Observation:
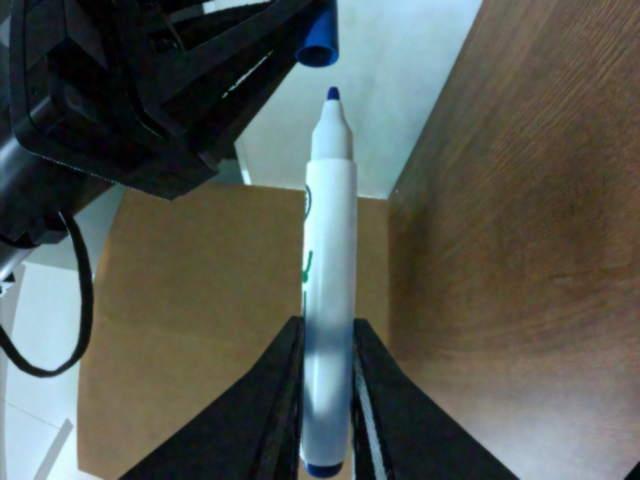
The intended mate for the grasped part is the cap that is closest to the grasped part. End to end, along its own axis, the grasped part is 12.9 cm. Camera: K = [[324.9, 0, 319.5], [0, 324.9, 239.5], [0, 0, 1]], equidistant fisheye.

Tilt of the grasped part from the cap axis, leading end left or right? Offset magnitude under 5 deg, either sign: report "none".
none
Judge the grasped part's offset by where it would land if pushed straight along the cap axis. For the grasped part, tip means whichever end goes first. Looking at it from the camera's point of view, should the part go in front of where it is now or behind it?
behind
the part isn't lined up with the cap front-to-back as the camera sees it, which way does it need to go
back, away from the camera
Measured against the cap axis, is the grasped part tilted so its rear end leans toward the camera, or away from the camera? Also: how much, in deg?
Toward, 1 deg
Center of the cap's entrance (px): (316, 56)
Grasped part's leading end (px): (333, 86)
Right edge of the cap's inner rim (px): (336, 56)
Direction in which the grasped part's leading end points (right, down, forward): [0.03, -1.00, 0.05]
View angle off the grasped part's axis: 60 deg
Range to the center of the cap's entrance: 11.9 cm
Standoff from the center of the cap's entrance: 13.5 mm
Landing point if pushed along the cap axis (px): (333, 54)
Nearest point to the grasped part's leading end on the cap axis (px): (316, 88)
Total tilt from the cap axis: 1 deg
